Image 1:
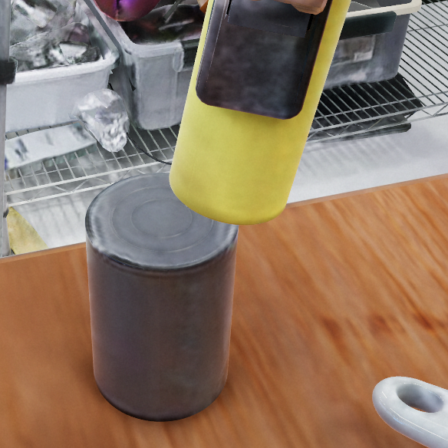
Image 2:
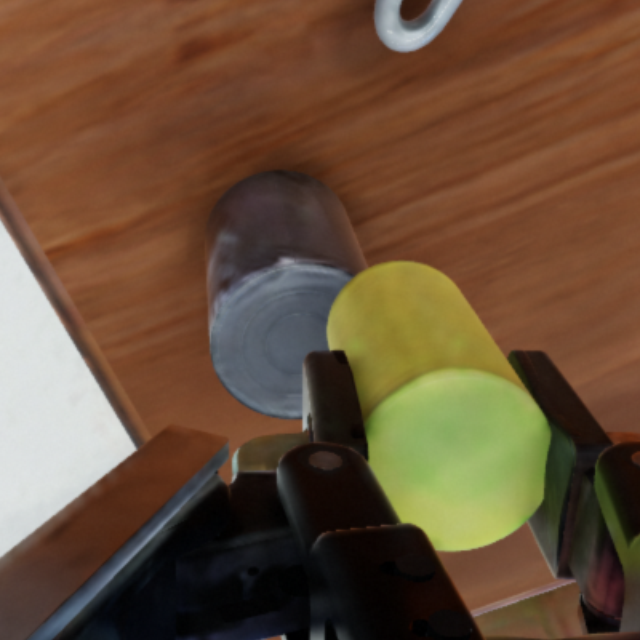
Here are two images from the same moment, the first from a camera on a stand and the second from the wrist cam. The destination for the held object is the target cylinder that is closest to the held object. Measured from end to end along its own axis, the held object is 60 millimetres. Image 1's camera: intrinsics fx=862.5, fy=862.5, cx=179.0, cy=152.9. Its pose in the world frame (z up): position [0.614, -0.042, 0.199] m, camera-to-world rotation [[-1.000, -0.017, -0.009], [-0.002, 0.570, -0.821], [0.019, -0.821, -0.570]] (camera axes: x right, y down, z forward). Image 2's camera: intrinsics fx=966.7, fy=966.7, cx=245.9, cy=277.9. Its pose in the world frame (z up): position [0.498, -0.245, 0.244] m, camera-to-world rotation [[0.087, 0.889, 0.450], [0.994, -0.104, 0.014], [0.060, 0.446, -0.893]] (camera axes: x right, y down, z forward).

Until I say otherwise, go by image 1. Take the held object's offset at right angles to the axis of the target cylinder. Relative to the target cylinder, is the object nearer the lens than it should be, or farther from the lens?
Nearer
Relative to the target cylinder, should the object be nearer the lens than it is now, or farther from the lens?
Farther
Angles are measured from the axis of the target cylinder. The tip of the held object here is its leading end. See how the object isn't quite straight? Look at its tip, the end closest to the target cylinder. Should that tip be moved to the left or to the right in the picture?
Right
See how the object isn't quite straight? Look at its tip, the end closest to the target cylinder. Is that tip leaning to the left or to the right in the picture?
Left
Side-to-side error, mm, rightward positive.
16.9 mm
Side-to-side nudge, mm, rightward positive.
-16.9 mm
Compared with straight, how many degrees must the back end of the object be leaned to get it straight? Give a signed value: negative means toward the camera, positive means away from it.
-3°
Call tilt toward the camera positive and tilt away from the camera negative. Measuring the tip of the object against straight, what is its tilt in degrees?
+3°
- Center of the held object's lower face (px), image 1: (227,189)
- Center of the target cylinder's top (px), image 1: (162,217)
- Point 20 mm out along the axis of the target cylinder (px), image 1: (162,158)
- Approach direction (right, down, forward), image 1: [-0.02, 0.82, 0.57]
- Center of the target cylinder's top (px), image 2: (300,345)
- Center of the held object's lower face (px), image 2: (397,327)
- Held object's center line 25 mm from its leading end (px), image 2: (417,374)
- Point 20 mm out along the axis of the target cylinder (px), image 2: (310,392)
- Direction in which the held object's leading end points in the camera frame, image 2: [0.01, -0.29, 0.96]
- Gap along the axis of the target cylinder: 24.1 mm
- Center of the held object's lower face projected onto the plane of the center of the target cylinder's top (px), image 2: (377,276)
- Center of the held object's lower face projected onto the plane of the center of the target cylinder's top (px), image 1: (222,262)
